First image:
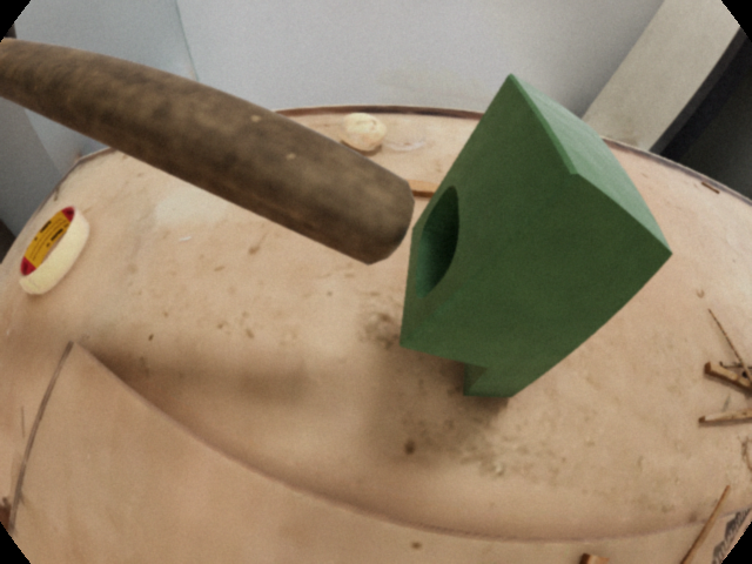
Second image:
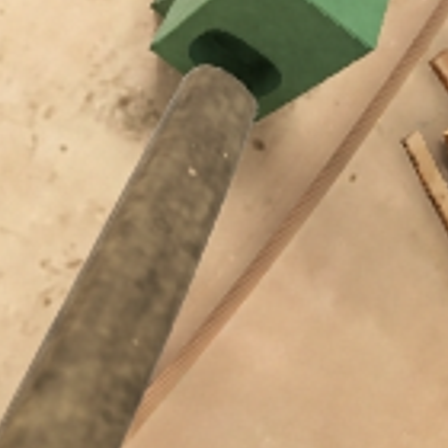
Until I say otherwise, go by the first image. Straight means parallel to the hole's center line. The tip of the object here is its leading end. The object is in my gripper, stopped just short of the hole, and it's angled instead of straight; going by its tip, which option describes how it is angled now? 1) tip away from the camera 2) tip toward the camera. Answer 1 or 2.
1
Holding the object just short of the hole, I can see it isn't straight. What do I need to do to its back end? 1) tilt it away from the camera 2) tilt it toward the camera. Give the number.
1
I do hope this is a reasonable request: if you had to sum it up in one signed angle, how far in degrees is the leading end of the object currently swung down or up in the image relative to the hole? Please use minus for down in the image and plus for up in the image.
-8.4°
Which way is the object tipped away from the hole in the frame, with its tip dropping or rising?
dropping
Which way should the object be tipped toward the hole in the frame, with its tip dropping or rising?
rising
